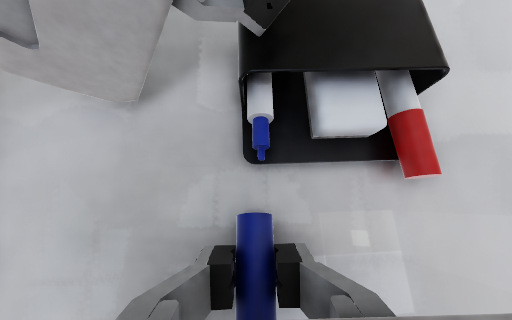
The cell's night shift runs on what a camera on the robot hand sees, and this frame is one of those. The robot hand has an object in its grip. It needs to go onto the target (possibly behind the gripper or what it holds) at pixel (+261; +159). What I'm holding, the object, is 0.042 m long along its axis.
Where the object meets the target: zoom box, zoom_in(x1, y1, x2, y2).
zoom_in(150, 110, 340, 300)
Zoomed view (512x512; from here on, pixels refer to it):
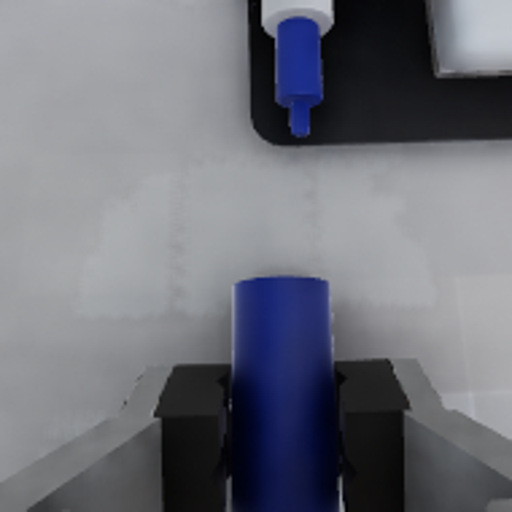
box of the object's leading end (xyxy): [232, 276, 330, 294]
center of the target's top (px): x=300, y=134
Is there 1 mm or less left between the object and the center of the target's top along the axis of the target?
no
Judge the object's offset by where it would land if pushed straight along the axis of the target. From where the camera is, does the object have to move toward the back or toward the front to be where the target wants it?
back
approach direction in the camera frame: [-0.03, -0.97, 0.25]
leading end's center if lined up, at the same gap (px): x=306, y=282
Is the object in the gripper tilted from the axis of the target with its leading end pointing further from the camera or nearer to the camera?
further
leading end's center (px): x=281, y=285
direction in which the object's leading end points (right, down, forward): [-0.02, -0.88, 0.47]
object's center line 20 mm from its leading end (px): x=283, y=405
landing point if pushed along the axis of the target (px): x=277, y=123
